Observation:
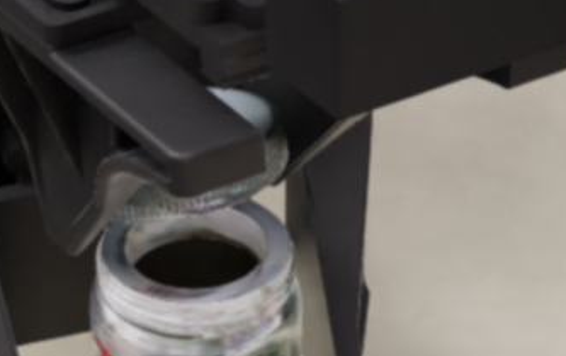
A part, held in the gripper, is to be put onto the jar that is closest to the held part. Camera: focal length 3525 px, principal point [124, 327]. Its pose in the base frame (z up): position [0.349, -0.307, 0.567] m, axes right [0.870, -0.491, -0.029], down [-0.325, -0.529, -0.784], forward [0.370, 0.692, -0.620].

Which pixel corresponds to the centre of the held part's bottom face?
[176, 173]

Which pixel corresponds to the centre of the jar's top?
[195, 245]

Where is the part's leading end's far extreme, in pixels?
[178, 127]

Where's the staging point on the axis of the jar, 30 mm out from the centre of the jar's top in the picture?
[193, 139]

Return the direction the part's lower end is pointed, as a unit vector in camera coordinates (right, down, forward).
[0.16, 0.88, 0.44]

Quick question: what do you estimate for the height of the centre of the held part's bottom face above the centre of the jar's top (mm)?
15 mm

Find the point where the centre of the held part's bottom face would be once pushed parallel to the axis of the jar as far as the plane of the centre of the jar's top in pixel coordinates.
[177, 225]

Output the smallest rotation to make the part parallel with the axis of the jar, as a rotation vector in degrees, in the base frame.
[14, 1, 0]

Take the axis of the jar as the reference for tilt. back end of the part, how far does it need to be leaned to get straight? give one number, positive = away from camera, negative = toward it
-12°

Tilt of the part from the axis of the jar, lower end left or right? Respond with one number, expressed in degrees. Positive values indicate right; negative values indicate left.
8

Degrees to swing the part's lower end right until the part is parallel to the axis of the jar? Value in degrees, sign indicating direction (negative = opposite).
-8

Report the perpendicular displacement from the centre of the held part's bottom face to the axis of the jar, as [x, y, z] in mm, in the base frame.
[-0.3, -8.9, 0.0]

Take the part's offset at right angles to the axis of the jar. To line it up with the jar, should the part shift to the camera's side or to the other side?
the camera's side

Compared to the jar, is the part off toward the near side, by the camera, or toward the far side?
Toward the far side, 8 mm.

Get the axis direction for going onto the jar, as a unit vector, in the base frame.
[0.00, 0.00, -1.00]
